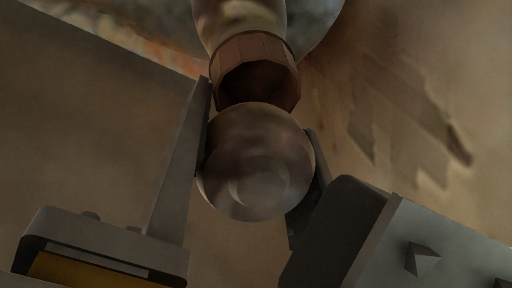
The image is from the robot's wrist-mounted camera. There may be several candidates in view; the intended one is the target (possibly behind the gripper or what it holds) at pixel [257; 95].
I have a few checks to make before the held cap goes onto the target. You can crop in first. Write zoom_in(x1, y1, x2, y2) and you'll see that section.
zoom_in(80, 0, 350, 270)
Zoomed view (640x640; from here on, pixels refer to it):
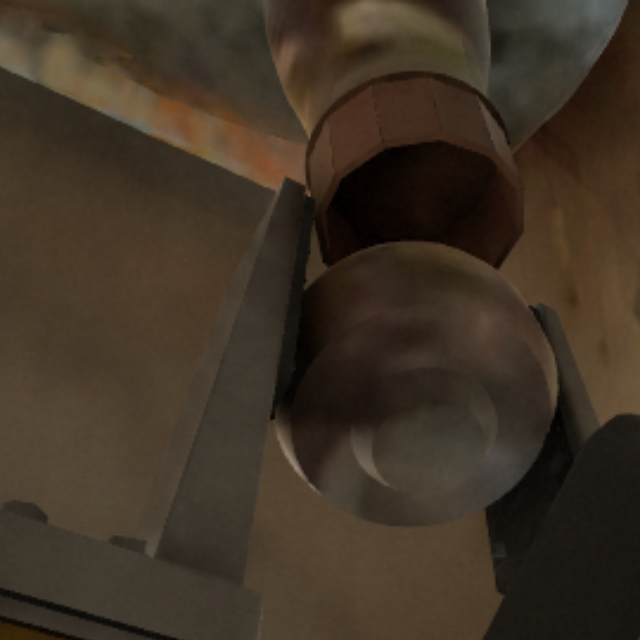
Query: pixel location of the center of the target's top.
(420, 225)
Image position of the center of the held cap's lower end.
(406, 357)
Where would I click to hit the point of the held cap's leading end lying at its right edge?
(529, 331)
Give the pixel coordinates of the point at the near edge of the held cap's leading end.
(380, 242)
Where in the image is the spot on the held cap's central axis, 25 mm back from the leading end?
(427, 444)
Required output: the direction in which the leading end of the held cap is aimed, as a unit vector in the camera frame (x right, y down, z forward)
[-0.13, -0.46, 0.88]
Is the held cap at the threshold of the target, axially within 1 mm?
no
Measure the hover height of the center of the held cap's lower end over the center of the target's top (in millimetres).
20.4 mm
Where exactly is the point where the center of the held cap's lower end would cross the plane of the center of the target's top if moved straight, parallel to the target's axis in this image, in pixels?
(392, 274)
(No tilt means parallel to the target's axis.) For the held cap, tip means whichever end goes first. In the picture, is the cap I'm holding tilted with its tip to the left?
Yes
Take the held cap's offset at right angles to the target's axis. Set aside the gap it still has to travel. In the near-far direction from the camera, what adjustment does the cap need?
Move it nearer the camera.
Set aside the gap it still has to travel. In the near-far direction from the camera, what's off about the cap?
It's too far from the camera.
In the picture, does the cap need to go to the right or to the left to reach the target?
It needs to go to the right.
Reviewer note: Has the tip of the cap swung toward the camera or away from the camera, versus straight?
The tip has swung 19° away from the camera.
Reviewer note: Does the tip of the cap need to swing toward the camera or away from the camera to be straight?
The tip needs to swing 19° toward the camera.
